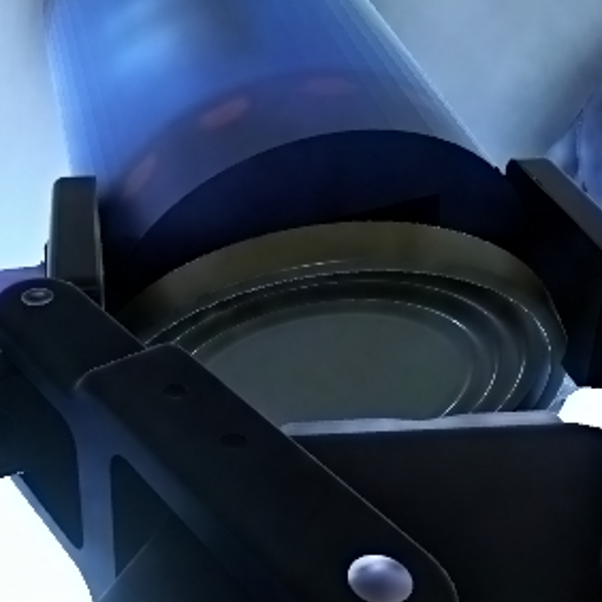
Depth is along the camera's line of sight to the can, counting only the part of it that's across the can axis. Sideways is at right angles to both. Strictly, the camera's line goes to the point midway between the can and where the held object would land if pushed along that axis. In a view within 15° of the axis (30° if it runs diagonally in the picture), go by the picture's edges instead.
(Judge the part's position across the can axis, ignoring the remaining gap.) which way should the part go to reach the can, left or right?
right
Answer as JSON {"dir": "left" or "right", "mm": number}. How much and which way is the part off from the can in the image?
{"dir": "left", "mm": 4.1}
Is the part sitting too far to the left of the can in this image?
Yes
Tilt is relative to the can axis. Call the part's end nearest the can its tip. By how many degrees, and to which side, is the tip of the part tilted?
9° to the right
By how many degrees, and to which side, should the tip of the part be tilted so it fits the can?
9° to the left
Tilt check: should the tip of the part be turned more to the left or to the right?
left
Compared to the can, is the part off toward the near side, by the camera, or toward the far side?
Toward the far side, 3.6 mm.
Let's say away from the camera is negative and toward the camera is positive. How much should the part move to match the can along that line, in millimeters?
+3.6 mm
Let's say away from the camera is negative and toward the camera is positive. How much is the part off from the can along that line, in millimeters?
-3.6 mm
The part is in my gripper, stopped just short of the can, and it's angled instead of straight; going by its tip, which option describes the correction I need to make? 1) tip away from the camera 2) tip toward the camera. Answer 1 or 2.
1
